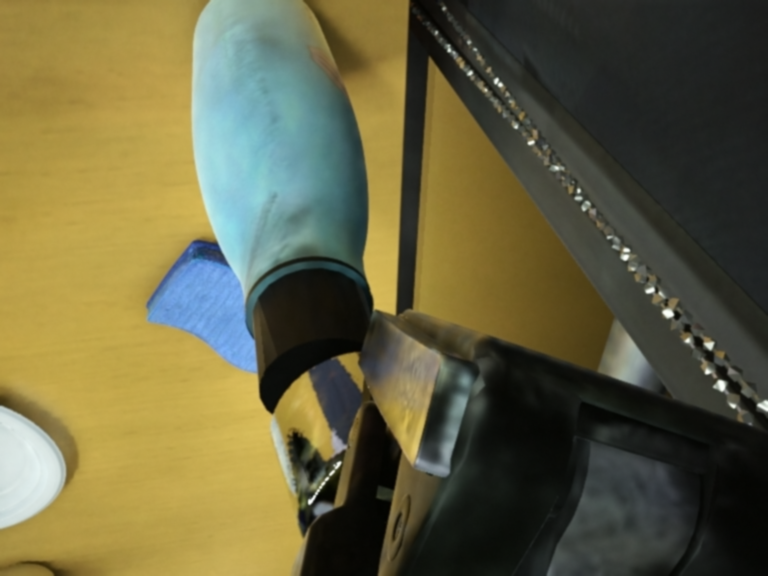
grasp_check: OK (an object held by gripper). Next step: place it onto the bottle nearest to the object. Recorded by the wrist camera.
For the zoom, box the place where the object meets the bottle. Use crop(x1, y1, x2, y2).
crop(140, 240, 470, 570)
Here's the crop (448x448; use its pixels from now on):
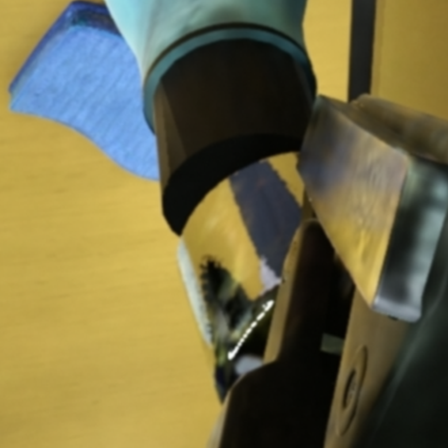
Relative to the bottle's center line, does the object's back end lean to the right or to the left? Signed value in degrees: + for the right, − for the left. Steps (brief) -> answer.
Leading end at (282, 241)
20 mm back along its center line: (319, 318)
If it were straight, that would be at (303, 334)
The difference has a component of 19.4 px to the right
At about 6.13 px/mm, that's 19.4 / 6.13 = 3.2 mm
Its back end leans asin(3.2 / 20) = 9° that way, so its leading end points to the left
So: 9
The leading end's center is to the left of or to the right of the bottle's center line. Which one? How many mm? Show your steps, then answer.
Leading end at (282, 241), bottle at (250, 197)
Gap along the axis ≈ 12.4 mm
Pushed straight on, it lands at (272, 191)
Its miss has a component of 22.6 px to the right
Scale that way ≈ 5.25 px/mm
Offset = 22.6 / 5.25 = 4.3 mm
So: 4.3 mm right
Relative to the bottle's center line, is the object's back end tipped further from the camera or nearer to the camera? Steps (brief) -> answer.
Leading end at (282, 241)
20 mm back along its center line: (319, 318)
If it were straight, that would be at (303, 334)
The difference has a component of 9.9 px nearer to the camera
At about 3.53 px/mm, that's 9.9 / 3.53 = 2.8 mm
Its back end leans asin(2.8 / 20) = 8° that way, so its leading end points further from the camera
So: Nearer
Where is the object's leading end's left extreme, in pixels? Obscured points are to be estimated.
(178, 276)
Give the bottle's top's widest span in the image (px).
176
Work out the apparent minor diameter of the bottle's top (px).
119
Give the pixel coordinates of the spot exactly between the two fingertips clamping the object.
(329, 260)
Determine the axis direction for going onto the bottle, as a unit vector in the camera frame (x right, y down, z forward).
[-0.21, -0.62, 0.76]
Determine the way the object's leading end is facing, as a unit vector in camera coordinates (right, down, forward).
[-0.35, -0.47, 0.81]
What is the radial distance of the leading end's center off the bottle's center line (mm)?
4.3
